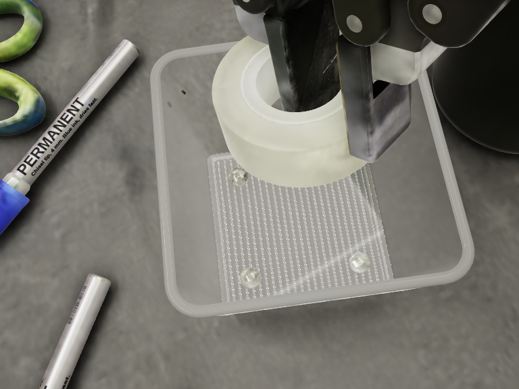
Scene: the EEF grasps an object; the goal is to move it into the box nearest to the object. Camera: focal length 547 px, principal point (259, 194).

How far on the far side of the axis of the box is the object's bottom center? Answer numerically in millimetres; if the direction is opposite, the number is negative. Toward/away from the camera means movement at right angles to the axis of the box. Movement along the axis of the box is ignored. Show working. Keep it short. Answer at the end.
Bottom at (308, 120), box at (300, 155)
Gap along the axis ≈ 17.5 mm
Pushed straight in, it lands at (306, 143)
Its miss has a component of 11.7 px away from the camera
Scale that way ≈ 2.61 px/mm
Offset = 11.7 / 2.61 = 4.5 mm
So: 4.5
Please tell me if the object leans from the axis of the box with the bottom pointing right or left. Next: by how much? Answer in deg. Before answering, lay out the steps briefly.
Bottom at (308, 120)
10 mm back along its center line: (305, 99)
If it were straight, that would be at (309, 105)
The difference has a component of 4.5 px left
At about 3.3 px/mm, that's 4.5 / 3.3 = 1.4 mm
Its upper end leans asin(1.4 / 10) = 8° that way, so its bottom points right
So: Right, 8°
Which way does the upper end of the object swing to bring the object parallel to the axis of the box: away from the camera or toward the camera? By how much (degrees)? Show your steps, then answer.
If it were straight, the object would be seen about 27° from end-on
It's seen about 40° from end-on
Its upper end leans 40 - 27 = 13° away from the camera, so its bottom points toward the camera
So: Toward, 13°
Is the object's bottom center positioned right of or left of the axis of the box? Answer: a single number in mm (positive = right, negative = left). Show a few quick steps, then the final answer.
Bottom at (308, 120), box at (300, 155)
Gap along the axis ≈ 17.5 mm
Pushed straight in, it lands at (306, 143)
Its miss has a component of 5.0 px right
Scale that way ≈ 2.87 px/mm
Offset = 5.0 / 2.87 = 1.7 mm
So: 1.7
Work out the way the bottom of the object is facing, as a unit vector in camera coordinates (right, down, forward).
[0.16, 0.53, 0.83]
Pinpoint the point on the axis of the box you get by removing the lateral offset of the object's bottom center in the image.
(302, 132)
